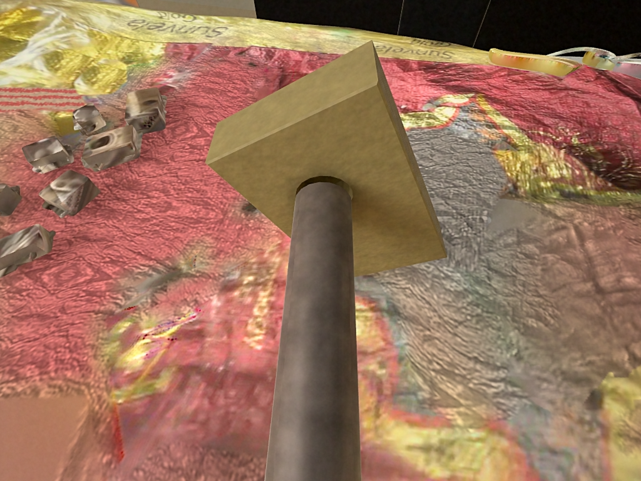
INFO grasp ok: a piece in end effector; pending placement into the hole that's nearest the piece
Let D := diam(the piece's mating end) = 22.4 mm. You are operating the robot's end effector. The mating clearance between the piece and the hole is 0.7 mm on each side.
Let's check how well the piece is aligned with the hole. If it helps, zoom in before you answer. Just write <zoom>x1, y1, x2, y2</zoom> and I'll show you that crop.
<zoom>150, 90, 530, 470</zoom>
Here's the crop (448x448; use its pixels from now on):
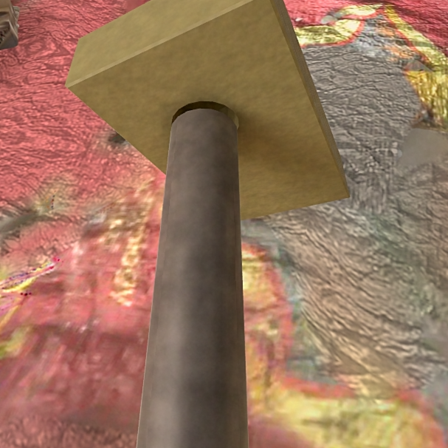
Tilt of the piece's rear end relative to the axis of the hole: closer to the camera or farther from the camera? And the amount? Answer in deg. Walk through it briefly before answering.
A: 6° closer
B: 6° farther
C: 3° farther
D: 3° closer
Leading end at (204, 133)
50 mm back along its center line: (198, 278)
If it were straight, that would be at (202, 282)
The difference has a component of 3.5 px closer to the camera
At about 1.16 px/mm, that's 3.5 / 1.16 = 3.0 mm
Its rear end leans asin(3.0 / 50) = 3° that way, so its leading end points farther from the camera
=> D
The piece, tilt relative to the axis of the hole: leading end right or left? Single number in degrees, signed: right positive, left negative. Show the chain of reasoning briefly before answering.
Leading end at (204, 133)
50 mm back along its center line: (198, 278)
If it were straight, that would be at (202, 282)
The difference has a component of 3.3 px left
At about 3.87 px/mm, that's 3.3 / 3.87 = 0.9 mm
Its rear end leans asin(0.9 / 50) = 1° that way, so its leading end points right
=> 1
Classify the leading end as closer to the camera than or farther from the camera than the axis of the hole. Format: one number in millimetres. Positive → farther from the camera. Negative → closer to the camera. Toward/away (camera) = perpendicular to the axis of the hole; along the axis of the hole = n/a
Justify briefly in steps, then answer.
Leading end at (204, 133), hole at (205, 125)
Gap along the axis ≈ 5.9 mm
Pushed straight in, it lands at (204, 119)
Its miss has a component of 5.4 px closer to the camera
Scale that way ≈ 1.91 px/mm
Offset = 5.4 / 1.91 = 2.8 mm
=> -2.8
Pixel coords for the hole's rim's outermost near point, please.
(205, 100)
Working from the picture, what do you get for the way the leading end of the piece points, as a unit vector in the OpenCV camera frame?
[0.03, -0.81, 0.59]
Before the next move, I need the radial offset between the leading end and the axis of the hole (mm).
2.8
